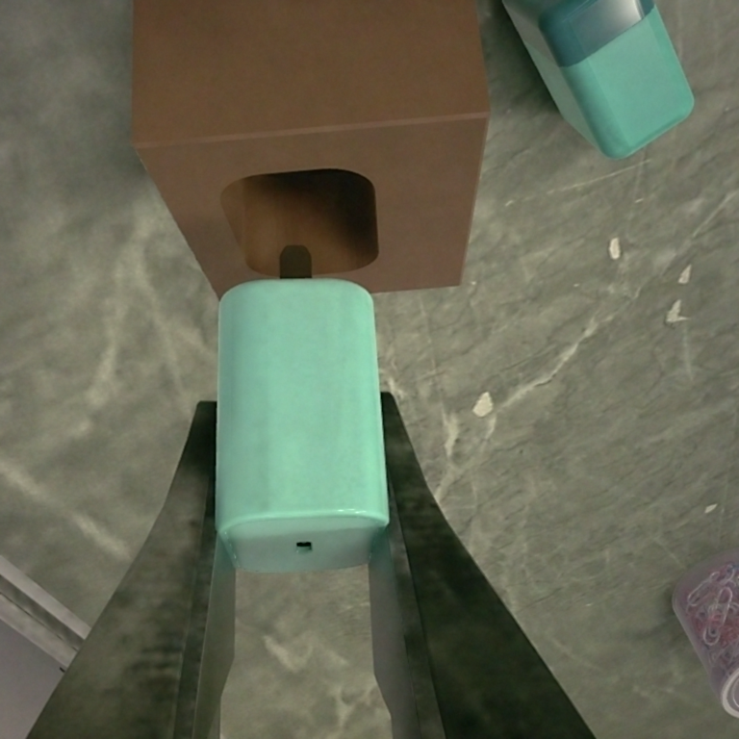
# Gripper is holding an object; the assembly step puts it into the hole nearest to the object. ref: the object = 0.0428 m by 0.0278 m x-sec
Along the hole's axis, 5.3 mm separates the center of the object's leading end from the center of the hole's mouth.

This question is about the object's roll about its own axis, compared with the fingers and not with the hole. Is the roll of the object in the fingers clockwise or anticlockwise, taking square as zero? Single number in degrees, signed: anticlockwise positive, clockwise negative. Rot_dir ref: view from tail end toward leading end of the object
+1
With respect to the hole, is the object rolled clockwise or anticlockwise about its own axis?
Clockwise
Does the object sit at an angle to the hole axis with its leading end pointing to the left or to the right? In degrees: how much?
Right, 1°
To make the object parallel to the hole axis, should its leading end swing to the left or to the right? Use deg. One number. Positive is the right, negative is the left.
-1
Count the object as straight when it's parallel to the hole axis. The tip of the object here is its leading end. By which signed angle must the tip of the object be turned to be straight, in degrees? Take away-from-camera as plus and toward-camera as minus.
-7°
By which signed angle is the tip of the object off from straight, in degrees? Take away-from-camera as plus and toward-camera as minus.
+7°
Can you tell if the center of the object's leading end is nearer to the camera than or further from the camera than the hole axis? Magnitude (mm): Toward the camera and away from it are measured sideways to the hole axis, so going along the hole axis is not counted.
Further, 4.4 mm
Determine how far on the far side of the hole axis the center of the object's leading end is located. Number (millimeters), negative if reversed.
+4.4
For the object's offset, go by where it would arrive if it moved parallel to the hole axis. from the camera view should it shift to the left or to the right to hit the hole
to the right
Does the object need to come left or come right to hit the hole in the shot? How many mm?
Right, 2.4 mm
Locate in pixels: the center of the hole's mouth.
[305, 229]
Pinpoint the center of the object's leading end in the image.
[295, 263]
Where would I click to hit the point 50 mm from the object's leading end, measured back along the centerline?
[302, 503]
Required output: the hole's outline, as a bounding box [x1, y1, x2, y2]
[219, 169, 378, 276]
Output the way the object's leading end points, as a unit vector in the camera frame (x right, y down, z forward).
[-0.06, -0.91, 0.42]
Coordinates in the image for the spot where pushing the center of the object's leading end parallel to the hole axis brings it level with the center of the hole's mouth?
[294, 240]
